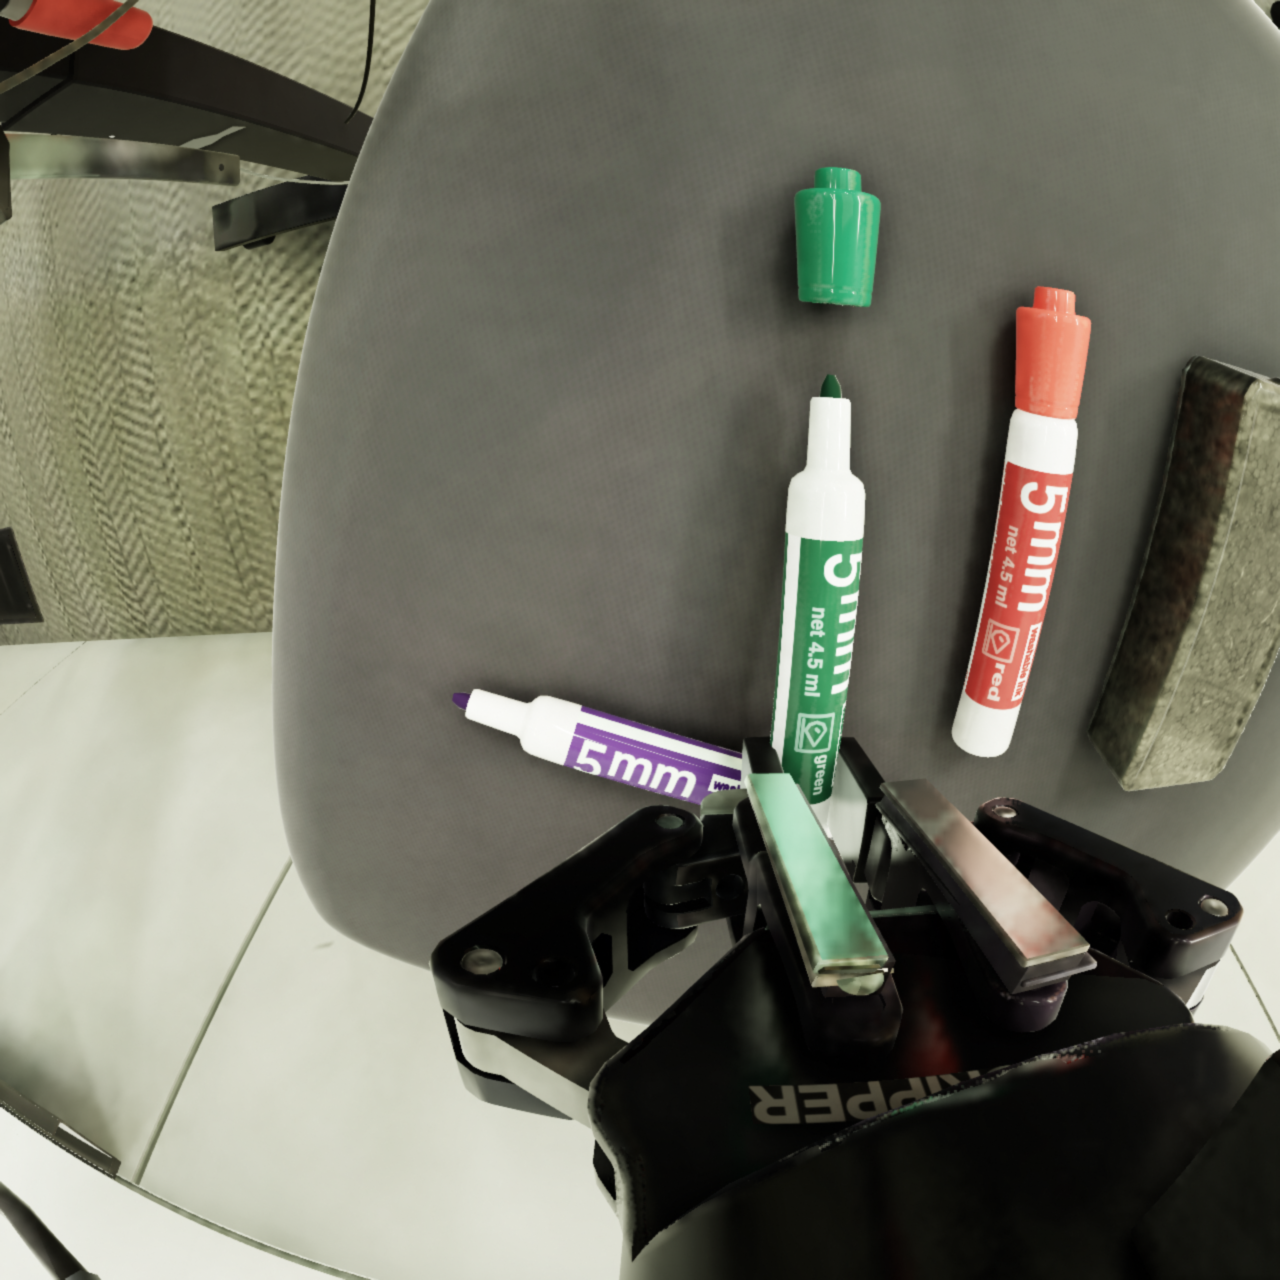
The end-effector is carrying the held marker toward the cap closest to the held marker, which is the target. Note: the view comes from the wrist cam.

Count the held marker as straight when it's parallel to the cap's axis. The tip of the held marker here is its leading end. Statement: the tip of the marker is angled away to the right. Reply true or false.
false
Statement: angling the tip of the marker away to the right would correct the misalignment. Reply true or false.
true
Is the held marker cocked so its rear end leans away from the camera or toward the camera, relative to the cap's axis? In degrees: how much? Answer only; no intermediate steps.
toward, 9°
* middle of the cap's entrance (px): (834, 303)
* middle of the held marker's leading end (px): (831, 374)
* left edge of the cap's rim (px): (802, 301)
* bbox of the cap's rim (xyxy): [803, 301, 866, 307]
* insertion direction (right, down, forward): [0.00, -0.87, -0.49]
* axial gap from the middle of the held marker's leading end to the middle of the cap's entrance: 15.6 mm
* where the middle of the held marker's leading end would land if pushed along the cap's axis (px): (835, 303)
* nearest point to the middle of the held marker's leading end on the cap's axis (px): (830, 374)
